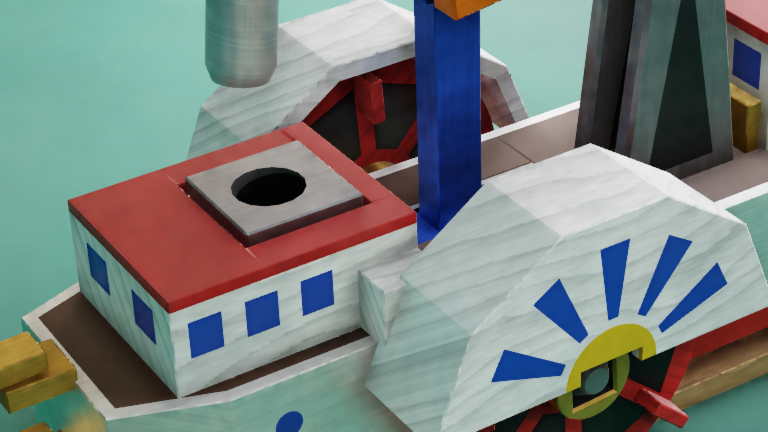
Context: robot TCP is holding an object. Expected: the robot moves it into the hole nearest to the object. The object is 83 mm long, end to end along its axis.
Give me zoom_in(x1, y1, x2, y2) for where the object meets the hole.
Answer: zoom_in(90, 0, 410, 320)
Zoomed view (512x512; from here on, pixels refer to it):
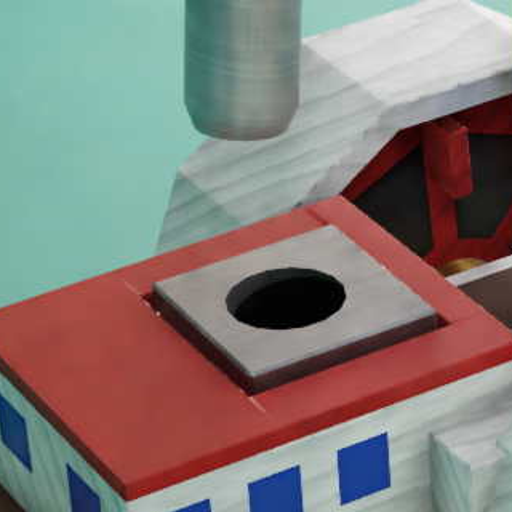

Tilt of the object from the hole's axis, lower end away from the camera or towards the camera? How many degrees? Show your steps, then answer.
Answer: If it were straight, the object would be seen about 62° from end-on
It's seen about 71° from end-on
Its tail end leans 71 - 62 = 9° away from the camera, so its lower end points towards the camera
Answer: 9° towards

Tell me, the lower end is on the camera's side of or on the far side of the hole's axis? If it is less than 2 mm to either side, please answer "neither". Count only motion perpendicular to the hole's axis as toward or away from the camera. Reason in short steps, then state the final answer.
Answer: Lower end at (240, 125), hole at (285, 298)
Gap along the axis ≈ 19.8 mm
Pushed straight in, it lands at (252, 265)
Its miss has a component of 35.3 px away from the camera
Scale that way ≈ 4.13 px/mm
Offset = 35.3 / 4.13 = 8.5 mm
Answer: far side

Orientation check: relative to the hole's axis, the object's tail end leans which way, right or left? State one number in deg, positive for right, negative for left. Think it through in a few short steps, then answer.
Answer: Lower end at (240, 125)
10 mm back along its center line: (242, 46)
If it were straight, that would be at (234, 51)
The difference has a component of 8.1 px right
At about 8.34 px/mm, that's 8.1 / 8.34 = 1.0 mm
Its tail end leans asin(1.0 / 10) = 6° that way, so its lower end points left
Answer: 6

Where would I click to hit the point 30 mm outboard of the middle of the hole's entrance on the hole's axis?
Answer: (268, 80)

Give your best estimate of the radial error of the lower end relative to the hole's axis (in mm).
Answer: 9.3
